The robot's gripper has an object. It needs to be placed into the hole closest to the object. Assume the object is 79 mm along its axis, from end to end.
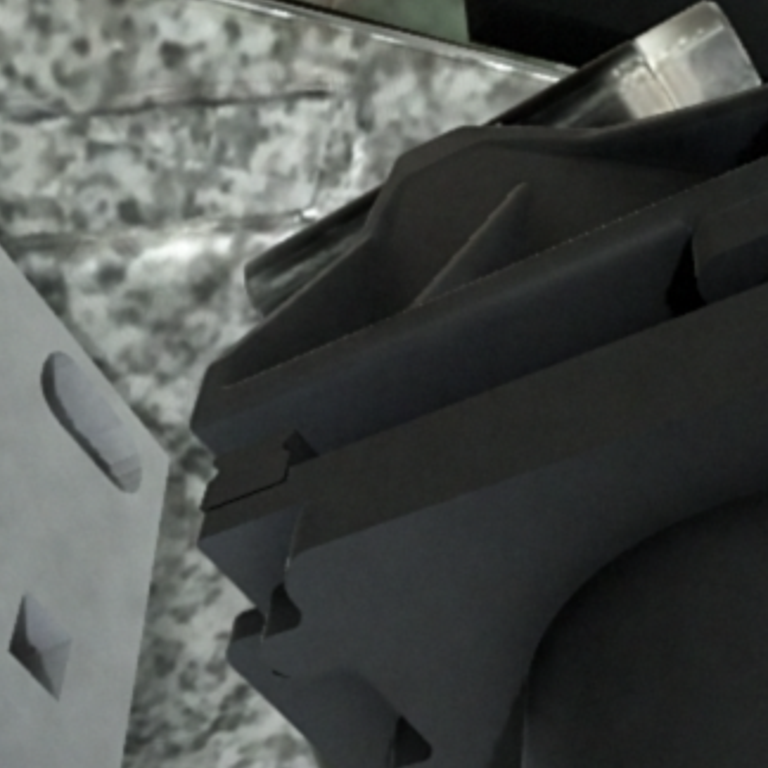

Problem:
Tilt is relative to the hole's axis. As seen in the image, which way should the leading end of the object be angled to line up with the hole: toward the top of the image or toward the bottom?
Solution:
top
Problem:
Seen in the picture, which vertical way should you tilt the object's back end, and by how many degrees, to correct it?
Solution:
Down, 5°
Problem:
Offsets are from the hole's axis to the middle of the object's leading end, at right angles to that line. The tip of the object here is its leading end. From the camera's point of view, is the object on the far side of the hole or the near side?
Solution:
The far side
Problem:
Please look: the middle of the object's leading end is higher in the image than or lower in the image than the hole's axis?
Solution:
higher
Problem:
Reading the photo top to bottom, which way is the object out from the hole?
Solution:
Toward the top
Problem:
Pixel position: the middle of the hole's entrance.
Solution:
[94, 423]
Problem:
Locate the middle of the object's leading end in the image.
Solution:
[282, 326]
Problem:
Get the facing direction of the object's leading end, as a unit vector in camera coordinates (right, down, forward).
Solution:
[-0.84, 0.47, 0.27]
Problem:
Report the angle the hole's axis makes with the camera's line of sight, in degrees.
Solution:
63°
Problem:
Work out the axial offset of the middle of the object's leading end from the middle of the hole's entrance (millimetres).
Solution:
34.9 mm
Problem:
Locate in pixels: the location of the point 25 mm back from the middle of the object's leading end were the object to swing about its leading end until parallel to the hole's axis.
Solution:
[425, 260]
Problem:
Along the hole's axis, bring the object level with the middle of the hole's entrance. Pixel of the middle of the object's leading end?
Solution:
[95, 410]
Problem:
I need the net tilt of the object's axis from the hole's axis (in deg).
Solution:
5°
